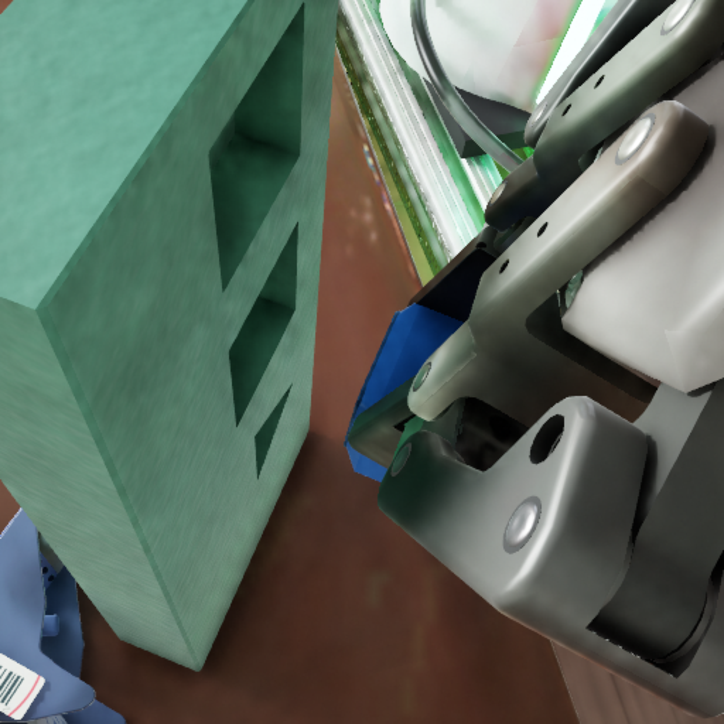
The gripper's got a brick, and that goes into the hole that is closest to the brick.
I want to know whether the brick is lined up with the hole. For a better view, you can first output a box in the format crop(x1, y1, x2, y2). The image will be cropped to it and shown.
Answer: crop(90, 100, 500, 510)
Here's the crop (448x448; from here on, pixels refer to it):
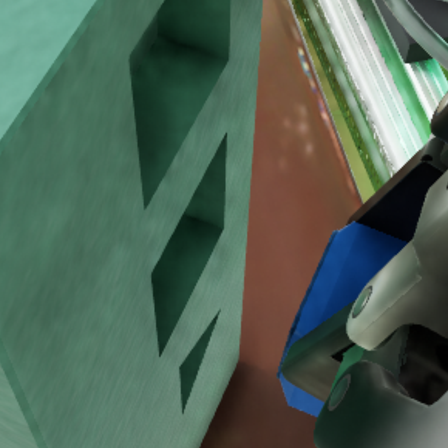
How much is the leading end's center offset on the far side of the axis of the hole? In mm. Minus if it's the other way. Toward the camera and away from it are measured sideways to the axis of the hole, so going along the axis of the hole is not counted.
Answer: 2.5
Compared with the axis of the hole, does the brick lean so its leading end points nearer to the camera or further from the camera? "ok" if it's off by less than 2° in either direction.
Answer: Nearer
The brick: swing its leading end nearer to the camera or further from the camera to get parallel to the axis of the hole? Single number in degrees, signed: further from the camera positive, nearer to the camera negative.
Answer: 2
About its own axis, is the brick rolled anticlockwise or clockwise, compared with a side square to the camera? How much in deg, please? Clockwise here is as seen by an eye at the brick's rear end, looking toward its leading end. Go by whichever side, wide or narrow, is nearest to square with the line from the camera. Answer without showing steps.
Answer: Clockwise, 29°
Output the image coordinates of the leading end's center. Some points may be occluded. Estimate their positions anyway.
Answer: x=304, y=304
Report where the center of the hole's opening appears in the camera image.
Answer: x=192, y=248
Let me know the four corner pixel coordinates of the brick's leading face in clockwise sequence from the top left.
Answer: x=337, y=219, x=316, y=284, x=272, y=384, x=289, y=328
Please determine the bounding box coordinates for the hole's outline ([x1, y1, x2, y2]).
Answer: [150, 130, 227, 358]
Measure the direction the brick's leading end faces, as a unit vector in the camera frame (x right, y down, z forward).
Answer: [-0.92, -0.38, 0.06]
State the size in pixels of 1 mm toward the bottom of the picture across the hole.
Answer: 4.7
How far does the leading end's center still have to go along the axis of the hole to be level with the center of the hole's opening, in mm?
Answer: 26.3 mm
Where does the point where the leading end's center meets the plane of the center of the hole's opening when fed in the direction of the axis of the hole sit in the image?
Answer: x=189, y=262
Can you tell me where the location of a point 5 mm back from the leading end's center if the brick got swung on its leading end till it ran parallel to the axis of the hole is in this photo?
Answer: x=326, y=312
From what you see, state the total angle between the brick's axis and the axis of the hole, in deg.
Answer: 3°
